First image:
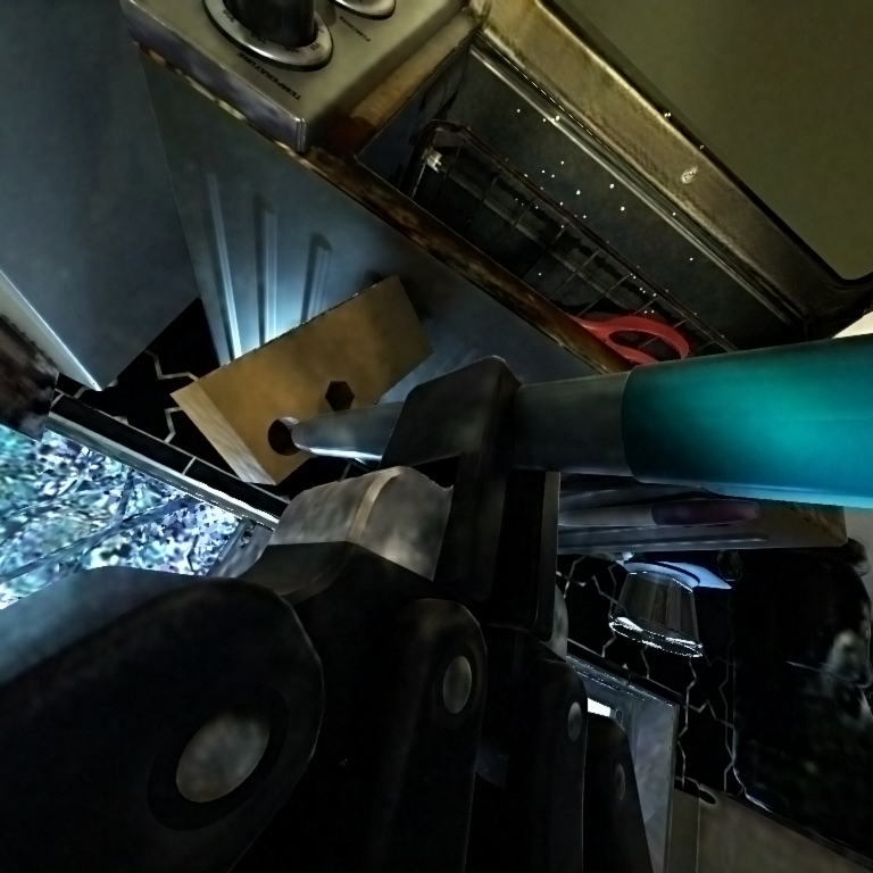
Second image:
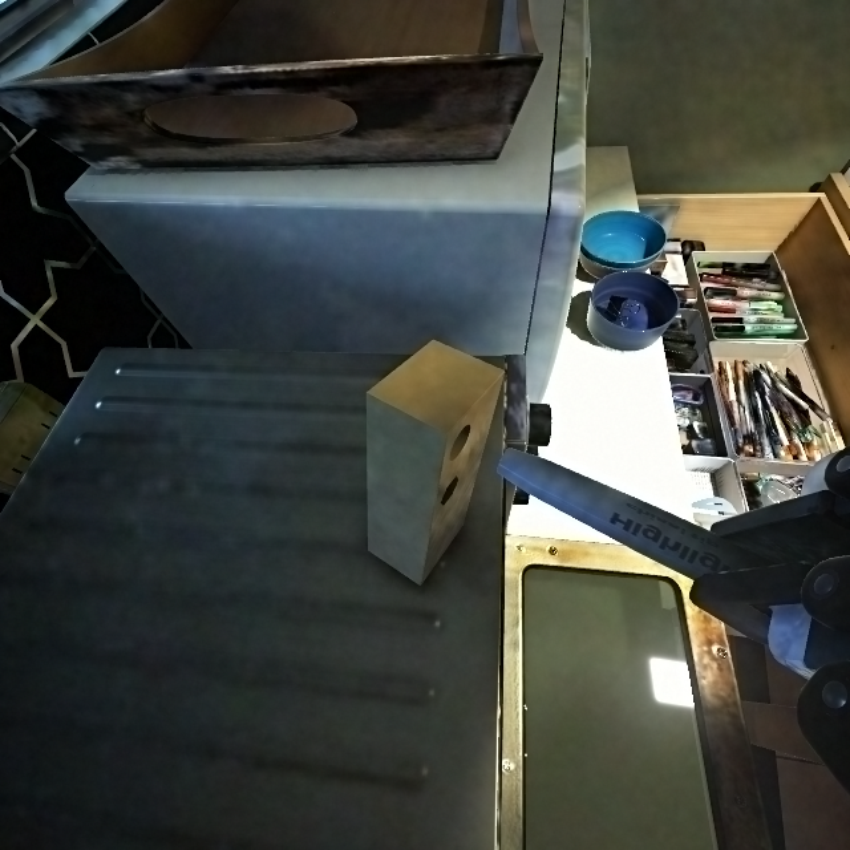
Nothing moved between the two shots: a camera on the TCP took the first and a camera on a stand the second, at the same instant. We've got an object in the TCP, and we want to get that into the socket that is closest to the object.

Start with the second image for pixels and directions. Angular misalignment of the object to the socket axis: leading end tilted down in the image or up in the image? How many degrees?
Down, 2°

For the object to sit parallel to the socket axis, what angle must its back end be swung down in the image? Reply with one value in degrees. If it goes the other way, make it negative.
2

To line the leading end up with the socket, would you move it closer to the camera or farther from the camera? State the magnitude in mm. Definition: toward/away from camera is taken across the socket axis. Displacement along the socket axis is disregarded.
Farther, 0.6 mm

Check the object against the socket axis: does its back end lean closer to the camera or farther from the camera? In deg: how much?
Closer, 2°

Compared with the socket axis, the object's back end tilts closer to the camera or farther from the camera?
Closer

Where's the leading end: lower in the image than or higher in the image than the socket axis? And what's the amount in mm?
Higher, 1.5 mm

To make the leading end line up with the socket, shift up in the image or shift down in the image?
Down
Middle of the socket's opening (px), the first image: (287, 436)
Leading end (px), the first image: (304, 435)
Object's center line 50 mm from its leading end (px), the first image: (406, 431)
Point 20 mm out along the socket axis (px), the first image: (316, 433)
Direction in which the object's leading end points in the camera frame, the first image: [-0.71, 0.01, 0.70]
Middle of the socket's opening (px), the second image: (460, 442)
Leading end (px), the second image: (502, 459)
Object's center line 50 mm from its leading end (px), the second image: (662, 537)
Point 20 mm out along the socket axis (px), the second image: (513, 470)
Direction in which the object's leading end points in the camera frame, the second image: [-0.83, -0.41, 0.37]
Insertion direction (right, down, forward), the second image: [-0.83, -0.43, 0.34]
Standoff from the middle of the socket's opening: 15.5 mm
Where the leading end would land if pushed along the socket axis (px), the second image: (461, 438)
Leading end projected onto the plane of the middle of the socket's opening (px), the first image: (283, 437)

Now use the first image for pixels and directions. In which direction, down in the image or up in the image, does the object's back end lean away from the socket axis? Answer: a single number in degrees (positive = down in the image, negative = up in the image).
1
